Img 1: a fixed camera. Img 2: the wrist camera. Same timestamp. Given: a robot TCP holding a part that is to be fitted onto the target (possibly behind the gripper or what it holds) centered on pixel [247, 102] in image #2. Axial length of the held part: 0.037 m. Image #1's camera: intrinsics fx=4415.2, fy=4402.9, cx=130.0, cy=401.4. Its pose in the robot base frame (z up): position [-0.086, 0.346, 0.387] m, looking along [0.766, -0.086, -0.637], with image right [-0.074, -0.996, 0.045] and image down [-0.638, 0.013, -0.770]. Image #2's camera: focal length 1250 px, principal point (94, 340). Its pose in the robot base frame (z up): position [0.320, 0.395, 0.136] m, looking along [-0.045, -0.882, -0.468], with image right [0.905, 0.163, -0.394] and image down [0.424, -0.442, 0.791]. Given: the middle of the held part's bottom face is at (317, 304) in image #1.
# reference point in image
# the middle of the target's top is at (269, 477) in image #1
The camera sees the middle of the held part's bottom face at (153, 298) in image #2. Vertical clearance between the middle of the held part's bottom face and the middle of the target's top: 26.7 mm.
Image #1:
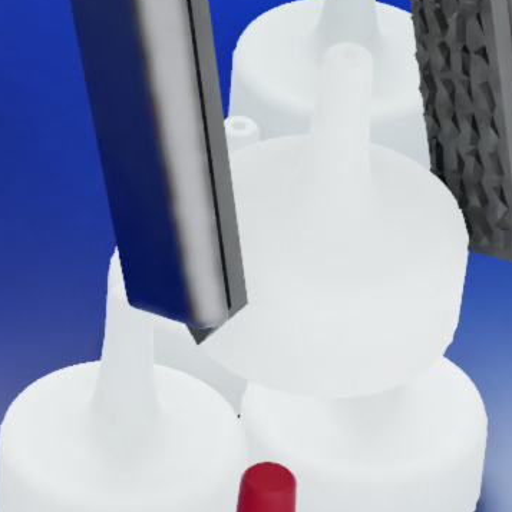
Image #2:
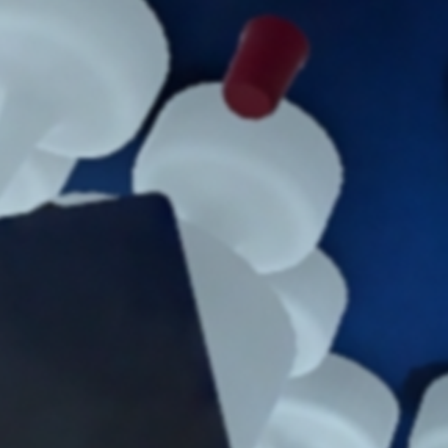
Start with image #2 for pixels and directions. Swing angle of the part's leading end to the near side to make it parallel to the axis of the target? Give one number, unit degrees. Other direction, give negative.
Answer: -1

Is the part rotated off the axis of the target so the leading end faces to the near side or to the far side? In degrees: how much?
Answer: 1° to the near side

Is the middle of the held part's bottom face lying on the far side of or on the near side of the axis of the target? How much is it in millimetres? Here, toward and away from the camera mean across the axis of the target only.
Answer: 4.0 mm to the far side

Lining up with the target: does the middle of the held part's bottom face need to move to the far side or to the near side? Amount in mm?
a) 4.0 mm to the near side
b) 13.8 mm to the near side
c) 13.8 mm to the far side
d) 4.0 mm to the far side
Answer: a

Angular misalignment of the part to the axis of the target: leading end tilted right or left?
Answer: right

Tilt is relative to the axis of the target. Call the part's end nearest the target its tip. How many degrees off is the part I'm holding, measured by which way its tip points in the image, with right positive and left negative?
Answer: 3°
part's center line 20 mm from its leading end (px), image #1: (334, 173)
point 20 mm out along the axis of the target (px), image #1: (280, 349)
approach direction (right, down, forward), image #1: [-0.04, 0.77, 0.64]
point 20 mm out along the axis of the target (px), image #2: (184, 232)
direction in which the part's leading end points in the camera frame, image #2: [0.44, -0.78, 0.45]
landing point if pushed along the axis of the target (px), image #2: (238, 122)
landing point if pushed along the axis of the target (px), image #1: (301, 476)

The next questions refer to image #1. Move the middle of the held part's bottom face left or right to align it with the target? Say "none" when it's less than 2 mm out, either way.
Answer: left

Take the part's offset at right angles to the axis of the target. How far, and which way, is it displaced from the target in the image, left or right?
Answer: 3.9 mm right
